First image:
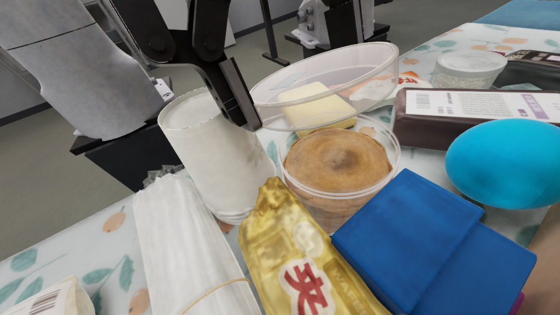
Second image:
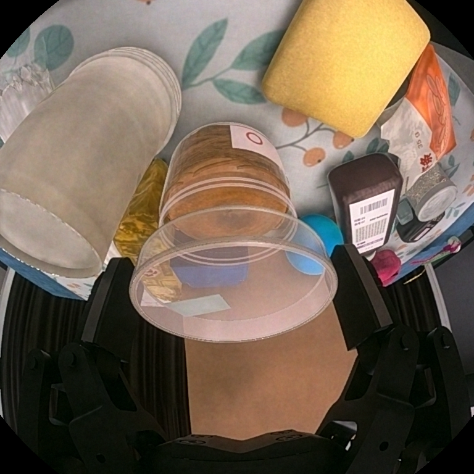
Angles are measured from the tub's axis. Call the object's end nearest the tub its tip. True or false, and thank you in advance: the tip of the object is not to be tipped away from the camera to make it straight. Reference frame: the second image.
True
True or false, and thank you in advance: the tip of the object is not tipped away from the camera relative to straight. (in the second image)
False
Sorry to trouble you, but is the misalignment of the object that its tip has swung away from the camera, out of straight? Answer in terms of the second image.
Yes
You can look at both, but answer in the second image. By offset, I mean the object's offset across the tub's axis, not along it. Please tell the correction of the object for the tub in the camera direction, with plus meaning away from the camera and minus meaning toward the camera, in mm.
+14 mm
